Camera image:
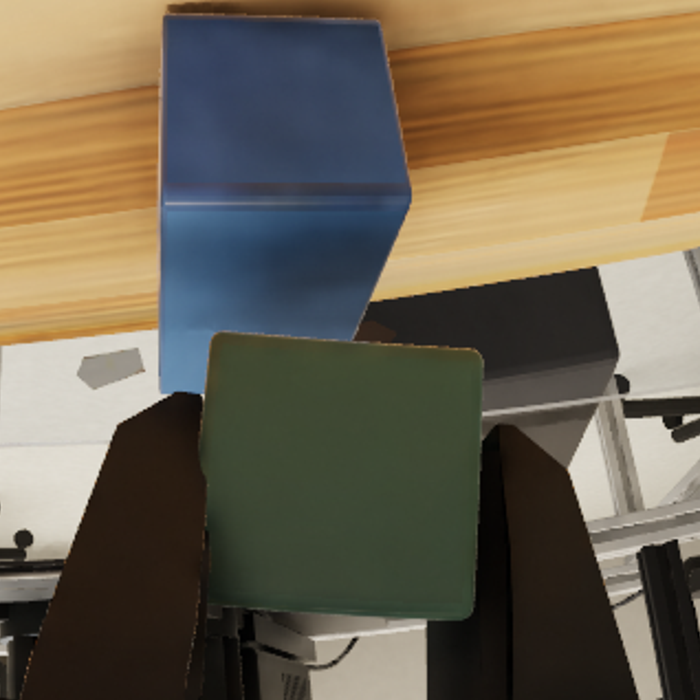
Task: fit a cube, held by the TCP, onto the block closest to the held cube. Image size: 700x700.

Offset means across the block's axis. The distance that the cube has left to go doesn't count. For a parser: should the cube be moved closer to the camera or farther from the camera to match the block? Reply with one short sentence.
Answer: It should be moved farther from the camera.
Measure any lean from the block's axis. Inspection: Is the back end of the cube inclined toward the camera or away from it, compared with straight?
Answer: The back end is inclined 10° away from the camera.
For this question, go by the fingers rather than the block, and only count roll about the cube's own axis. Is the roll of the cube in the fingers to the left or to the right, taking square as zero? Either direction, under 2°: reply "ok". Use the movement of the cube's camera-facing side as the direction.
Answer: Left
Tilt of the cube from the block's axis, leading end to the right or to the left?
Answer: Right
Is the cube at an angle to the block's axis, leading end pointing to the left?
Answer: No
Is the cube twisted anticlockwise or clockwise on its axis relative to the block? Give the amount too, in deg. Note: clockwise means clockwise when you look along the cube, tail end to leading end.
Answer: 7° anticlockwise
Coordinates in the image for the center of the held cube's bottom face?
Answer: [341, 365]
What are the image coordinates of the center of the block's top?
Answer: [263, 319]
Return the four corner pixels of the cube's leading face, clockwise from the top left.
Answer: [210, 326], [485, 346], [443, 394], [226, 378]
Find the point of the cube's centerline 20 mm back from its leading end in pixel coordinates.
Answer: [329, 526]
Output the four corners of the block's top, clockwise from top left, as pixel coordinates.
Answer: [159, 200], [416, 201], [331, 394], [158, 398]
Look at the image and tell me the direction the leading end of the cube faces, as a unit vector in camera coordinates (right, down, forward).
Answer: [0.08, -0.90, 0.42]
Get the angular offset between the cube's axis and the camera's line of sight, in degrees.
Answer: 78
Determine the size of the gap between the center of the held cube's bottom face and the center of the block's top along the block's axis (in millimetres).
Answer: 11.9
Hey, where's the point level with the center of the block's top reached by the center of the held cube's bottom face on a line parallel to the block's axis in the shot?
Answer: [331, 280]
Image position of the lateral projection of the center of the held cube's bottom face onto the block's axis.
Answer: [269, 399]
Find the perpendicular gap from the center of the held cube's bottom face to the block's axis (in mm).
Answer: 13.5
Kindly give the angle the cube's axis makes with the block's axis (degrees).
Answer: 14
